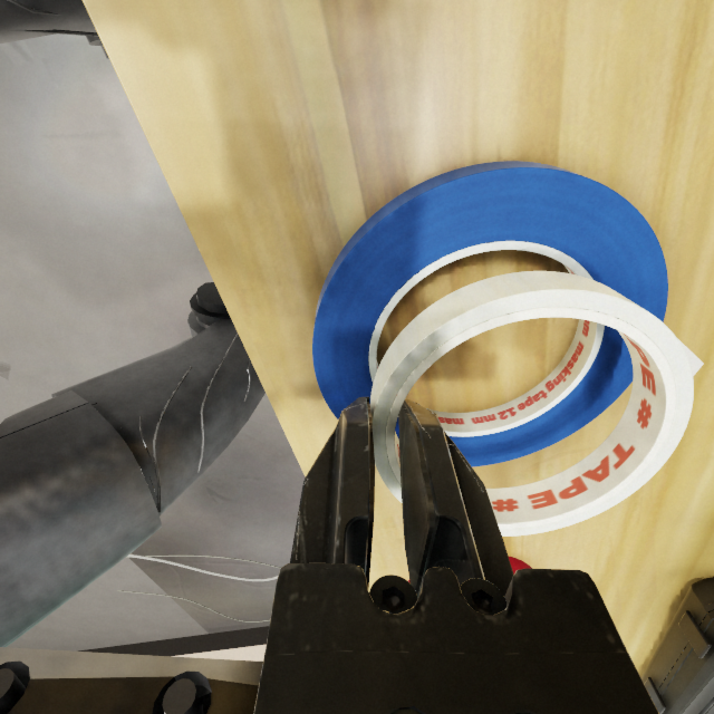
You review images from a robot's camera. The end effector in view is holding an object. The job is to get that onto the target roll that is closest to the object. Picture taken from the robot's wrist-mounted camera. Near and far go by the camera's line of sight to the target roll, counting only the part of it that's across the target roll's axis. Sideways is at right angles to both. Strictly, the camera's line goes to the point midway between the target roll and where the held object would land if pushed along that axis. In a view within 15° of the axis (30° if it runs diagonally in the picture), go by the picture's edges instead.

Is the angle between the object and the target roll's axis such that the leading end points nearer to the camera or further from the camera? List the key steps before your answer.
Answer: If it were straight, the object would be seen about 47° from end-on
It's seen about 41° from end-on
Its tail end leans 47 - 41 = 6° nearer to the camera, so its leading end points further from the camera
Answer: Further
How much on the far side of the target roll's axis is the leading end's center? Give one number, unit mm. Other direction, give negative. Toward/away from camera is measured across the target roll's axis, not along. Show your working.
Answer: Leading end at (512, 403), target roll at (484, 355)
Gap along the axis ≈ 15.8 mm
Pushed straight on, it lands at (496, 374)
Its miss has a component of 22.1 px further from the camera
Scale that way ≈ 2.19 px/mm
Offset = 22.1 / 2.19 = 10.1 mm
Answer: 10.1
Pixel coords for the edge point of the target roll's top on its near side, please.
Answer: (403, 203)
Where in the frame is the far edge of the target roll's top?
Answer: (536, 453)
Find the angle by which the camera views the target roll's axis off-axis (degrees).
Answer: 39 degrees
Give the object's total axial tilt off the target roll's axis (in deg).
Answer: 6 degrees
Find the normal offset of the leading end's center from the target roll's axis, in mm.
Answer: 10.1 mm
